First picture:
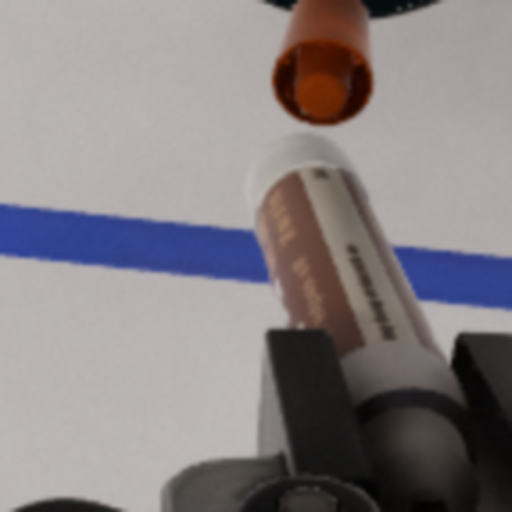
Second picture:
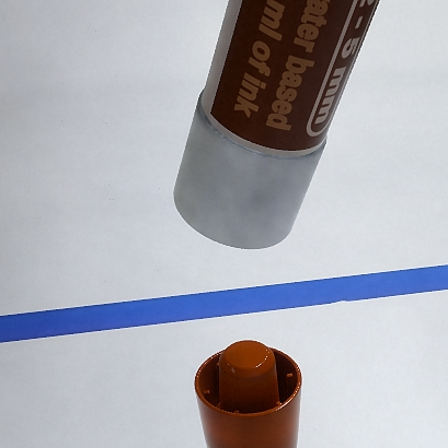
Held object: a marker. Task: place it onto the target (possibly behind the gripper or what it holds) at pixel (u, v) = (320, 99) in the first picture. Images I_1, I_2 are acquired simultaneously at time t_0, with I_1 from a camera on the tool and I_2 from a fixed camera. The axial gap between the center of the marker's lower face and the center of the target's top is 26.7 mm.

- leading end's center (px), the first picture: [300, 186]
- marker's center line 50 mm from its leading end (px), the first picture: [346, 305]
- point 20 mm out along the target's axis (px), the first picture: [314, 162]
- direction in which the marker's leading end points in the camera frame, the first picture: [-0.06, -0.36, 0.93]
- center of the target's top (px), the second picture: [246, 353]
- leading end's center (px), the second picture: [233, 208]
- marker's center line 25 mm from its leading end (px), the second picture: [283, 58]
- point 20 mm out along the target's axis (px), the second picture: [240, 252]
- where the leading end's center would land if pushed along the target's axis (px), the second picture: [242, 347]
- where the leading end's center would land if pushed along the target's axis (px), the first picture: [310, 100]
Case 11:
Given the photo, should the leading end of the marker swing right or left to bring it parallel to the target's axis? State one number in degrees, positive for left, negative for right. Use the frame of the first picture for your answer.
-8.8
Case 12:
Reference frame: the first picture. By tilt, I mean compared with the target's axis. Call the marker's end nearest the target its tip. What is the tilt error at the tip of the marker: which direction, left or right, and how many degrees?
Left, 8.8°
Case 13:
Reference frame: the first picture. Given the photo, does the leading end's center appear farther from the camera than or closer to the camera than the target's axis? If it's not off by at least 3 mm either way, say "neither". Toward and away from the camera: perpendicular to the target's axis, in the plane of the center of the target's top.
neither
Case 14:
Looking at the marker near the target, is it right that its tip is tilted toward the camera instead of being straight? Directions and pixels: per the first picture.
No
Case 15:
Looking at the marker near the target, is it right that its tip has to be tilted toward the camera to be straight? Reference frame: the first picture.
Yes
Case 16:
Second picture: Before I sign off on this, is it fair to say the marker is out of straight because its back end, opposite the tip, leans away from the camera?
No
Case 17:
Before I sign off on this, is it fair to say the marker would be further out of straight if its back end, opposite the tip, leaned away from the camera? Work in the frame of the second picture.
No
